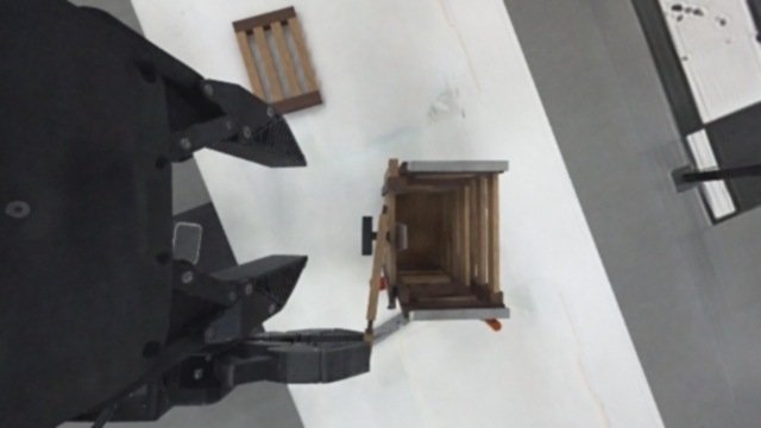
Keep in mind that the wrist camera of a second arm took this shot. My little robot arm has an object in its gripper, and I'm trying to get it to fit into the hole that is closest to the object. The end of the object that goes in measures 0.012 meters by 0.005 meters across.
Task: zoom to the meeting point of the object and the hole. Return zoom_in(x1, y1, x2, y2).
zoom_in(320, 150, 440, 270)
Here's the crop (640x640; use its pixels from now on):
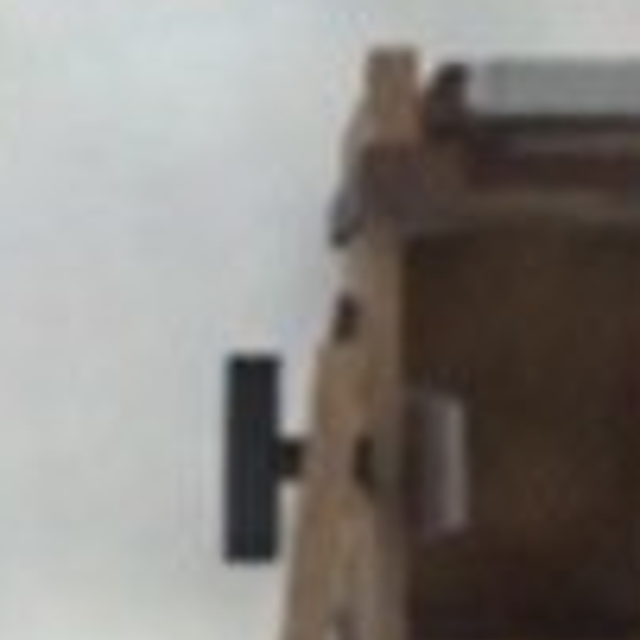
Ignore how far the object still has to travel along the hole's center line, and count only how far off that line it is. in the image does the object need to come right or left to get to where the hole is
right
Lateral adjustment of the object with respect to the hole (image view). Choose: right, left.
Right
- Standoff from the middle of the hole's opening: 17.5 mm
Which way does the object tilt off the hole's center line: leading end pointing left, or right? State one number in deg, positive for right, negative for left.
8
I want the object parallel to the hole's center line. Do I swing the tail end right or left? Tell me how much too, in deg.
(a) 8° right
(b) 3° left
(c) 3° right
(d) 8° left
a
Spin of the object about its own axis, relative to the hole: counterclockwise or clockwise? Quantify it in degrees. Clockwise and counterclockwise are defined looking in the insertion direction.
Can't tell exactly from this view: somewhere between 23° clockwise and 24° counterclockwise. A closer look or another angle would help.
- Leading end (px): (347,297)
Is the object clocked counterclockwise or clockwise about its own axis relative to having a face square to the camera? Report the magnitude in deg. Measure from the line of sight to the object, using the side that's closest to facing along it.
Can't tell exactly from this view: somewhere between 7° clockwise and 40° counterclockwise. A closer look or another angle would help.
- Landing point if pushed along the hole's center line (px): (346,206)
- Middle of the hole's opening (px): (393,210)
